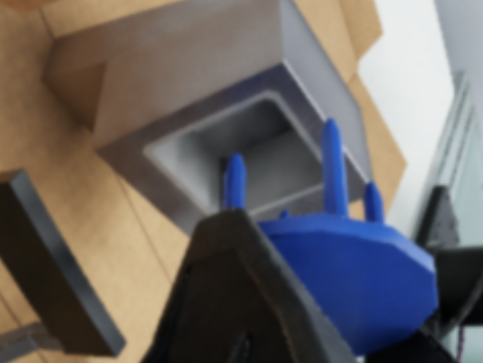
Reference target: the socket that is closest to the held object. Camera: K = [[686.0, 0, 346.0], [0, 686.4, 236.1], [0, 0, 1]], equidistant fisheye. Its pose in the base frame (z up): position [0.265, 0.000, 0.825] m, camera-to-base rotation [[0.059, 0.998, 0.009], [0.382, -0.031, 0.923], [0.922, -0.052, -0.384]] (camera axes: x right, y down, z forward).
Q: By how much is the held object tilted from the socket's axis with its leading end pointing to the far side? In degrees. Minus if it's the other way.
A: 0

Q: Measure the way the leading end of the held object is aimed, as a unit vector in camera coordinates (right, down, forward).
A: [-0.06, -0.81, 0.59]

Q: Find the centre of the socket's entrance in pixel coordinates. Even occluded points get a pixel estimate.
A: [243, 165]

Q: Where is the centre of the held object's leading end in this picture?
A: [305, 169]

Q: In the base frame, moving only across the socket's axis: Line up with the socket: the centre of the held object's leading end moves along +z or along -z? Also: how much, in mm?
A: -z, 14.0 mm

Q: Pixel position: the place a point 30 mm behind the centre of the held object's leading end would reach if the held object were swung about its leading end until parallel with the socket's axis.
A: [316, 275]

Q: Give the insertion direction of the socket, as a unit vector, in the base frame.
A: [-0.81, 0.52, -0.29]

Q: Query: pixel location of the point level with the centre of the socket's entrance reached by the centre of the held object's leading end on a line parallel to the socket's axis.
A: [303, 154]

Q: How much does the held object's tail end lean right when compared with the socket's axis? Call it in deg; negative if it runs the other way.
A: -3

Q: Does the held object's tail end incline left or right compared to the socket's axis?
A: left

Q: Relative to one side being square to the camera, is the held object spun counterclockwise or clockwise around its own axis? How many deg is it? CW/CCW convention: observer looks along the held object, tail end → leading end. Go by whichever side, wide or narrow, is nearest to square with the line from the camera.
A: counterclockwise, 25 deg

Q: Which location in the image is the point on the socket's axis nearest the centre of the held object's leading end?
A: [244, 180]

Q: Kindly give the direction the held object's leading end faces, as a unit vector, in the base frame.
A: [-0.80, 0.54, -0.24]

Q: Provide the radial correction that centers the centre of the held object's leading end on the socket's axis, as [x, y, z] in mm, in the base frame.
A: [1.5, -5.3, -14.0]

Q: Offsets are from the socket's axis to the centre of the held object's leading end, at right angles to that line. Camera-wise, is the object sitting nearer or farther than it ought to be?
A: nearer

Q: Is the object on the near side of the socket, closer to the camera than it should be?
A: Yes
